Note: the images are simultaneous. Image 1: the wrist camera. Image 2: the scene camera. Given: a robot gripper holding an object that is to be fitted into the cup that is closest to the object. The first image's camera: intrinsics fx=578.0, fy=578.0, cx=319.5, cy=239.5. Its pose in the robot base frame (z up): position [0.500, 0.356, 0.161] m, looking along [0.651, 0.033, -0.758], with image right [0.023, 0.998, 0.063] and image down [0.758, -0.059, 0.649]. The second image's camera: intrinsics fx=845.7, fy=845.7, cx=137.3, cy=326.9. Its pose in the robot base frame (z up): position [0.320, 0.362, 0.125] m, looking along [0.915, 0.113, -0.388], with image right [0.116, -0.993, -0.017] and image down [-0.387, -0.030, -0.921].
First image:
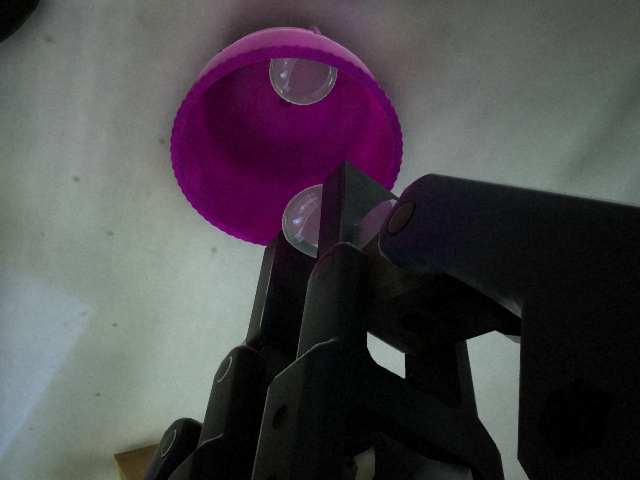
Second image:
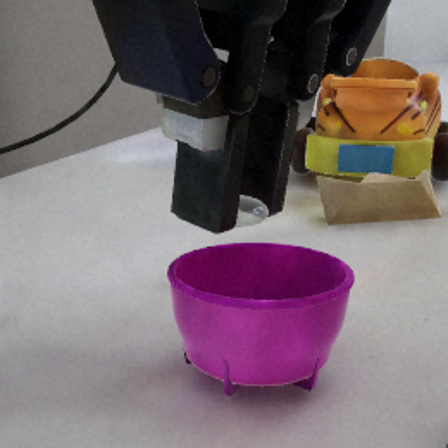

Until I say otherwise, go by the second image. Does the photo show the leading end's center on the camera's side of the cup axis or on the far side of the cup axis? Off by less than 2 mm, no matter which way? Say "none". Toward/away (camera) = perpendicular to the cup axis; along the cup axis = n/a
far side
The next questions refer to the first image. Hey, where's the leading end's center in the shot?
(324, 216)
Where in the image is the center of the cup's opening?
(288, 161)
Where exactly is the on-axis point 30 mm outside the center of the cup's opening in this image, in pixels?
(291, 237)
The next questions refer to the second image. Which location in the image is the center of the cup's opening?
(259, 269)
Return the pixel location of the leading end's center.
(235, 219)
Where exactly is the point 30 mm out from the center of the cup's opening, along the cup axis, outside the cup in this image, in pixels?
(263, 176)
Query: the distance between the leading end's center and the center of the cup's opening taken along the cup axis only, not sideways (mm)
14.1
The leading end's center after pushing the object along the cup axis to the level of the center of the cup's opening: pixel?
(234, 261)
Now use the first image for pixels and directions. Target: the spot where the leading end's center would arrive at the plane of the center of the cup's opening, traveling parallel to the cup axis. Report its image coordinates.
(321, 183)
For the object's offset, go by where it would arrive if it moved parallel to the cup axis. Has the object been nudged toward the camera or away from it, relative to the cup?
Away from it
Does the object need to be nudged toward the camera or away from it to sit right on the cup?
Toward it
